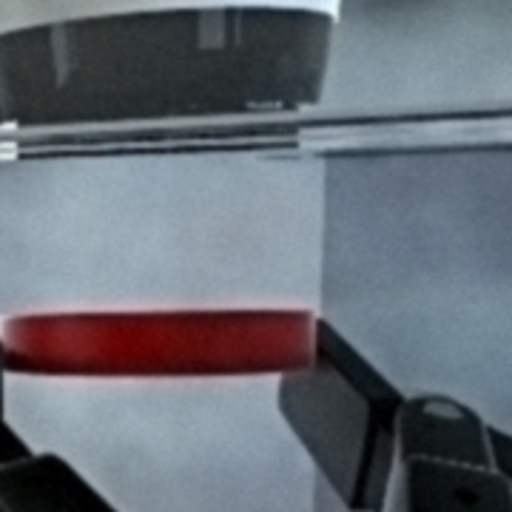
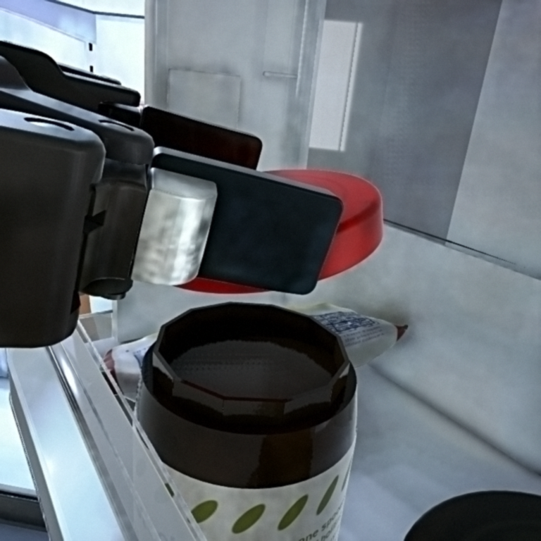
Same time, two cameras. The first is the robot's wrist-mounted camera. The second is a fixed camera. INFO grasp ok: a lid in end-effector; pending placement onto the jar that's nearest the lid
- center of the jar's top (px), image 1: [143, 154]
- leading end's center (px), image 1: [145, 313]
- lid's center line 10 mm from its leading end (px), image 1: [147, 362]
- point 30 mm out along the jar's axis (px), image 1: [143, 302]
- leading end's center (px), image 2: [262, 238]
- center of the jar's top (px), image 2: [252, 342]
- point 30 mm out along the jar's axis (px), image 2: [262, 247]
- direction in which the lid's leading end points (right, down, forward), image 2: [0.11, 0.90, 0.43]
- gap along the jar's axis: 32.4 mm
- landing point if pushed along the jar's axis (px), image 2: [252, 341]
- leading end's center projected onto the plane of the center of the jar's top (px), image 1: [146, 154]
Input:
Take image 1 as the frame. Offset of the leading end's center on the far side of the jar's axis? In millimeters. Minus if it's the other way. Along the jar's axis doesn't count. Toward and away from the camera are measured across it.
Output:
0.3
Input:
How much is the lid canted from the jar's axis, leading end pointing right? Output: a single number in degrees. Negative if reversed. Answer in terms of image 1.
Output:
-2
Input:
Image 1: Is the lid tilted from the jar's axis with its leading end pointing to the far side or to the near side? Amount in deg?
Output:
far side, 13°
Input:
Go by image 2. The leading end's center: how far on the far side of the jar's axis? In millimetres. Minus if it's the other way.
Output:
0.6
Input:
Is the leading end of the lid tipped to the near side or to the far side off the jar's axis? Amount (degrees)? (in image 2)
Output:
far side, 4°
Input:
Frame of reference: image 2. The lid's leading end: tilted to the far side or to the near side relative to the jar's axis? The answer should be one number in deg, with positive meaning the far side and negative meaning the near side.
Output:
4
